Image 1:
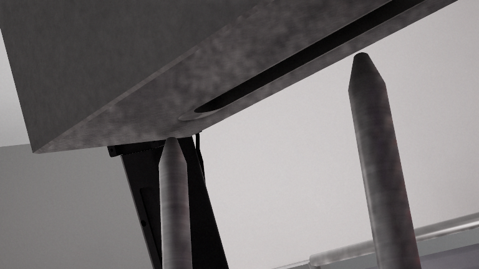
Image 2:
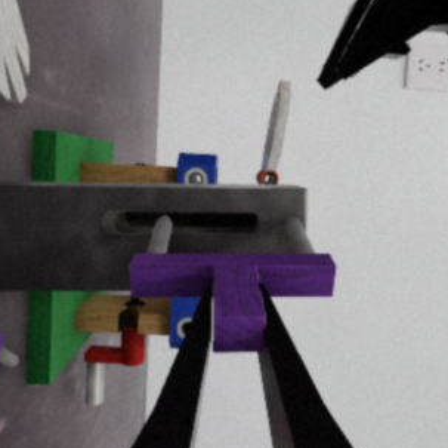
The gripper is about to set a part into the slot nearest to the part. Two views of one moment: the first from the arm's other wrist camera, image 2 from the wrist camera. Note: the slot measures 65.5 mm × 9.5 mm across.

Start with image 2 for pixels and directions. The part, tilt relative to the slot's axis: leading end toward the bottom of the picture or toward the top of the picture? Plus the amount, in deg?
16° up
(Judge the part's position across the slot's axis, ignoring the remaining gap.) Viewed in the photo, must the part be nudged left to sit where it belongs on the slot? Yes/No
Yes
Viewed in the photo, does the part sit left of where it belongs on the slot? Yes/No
No
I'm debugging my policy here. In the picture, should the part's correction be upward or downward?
Downward
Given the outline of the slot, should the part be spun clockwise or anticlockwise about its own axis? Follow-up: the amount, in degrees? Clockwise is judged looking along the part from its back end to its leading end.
1° anticlockwise
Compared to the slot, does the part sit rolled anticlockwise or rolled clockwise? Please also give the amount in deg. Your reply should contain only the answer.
1° clockwise
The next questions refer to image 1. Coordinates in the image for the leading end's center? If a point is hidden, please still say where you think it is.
(252, 102)
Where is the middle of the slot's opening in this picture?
(309, 53)
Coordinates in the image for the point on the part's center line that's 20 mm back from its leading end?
(261, 188)
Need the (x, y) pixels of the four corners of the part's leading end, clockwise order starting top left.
(161, 138), (363, 48), (373, 54), (172, 141)
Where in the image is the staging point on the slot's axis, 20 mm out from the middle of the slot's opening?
(343, 147)
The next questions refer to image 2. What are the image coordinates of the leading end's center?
(229, 218)
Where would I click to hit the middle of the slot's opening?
(187, 222)
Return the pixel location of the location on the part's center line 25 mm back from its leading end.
(231, 243)
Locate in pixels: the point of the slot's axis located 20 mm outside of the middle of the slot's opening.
(181, 229)
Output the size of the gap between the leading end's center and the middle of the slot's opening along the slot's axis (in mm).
2.9
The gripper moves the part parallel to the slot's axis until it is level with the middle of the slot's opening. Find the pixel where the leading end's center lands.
(229, 217)
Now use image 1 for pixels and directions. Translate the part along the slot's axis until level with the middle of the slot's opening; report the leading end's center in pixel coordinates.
(248, 90)
